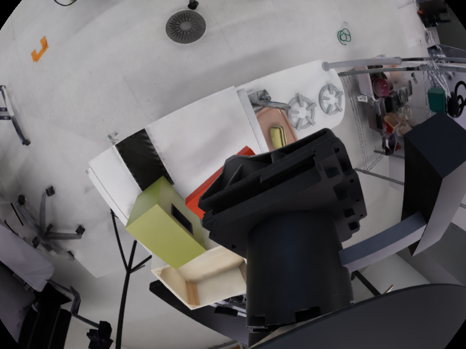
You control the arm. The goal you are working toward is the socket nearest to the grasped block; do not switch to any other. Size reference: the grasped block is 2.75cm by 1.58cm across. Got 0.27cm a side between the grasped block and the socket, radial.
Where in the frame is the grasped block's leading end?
(193, 209)
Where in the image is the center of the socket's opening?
(182, 219)
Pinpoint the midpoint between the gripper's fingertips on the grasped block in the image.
(239, 166)
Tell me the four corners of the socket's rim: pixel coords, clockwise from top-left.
(173, 205), (190, 222), (191, 233), (172, 214)
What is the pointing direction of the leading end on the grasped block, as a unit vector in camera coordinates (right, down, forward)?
[-0.76, 0.65, 0.07]
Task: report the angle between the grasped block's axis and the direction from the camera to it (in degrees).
70 degrees
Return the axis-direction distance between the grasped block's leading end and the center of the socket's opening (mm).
19.3 mm
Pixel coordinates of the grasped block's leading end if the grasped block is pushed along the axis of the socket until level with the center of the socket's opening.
(180, 218)
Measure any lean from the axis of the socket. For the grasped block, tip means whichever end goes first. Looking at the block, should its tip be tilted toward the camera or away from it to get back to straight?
toward
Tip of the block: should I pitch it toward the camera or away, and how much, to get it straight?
Toward, 5°
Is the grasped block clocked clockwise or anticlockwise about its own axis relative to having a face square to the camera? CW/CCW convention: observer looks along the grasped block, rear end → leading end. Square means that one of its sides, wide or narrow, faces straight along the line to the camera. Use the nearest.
Anticlockwise
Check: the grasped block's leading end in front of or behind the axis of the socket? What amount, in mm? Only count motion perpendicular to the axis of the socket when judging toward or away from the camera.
Unclear from this view: probably between 6.0 mm in front and 9.0 mm behind. I'd look again from closer, or from another side.
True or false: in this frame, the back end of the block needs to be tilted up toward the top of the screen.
False
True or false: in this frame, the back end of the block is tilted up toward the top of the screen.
True
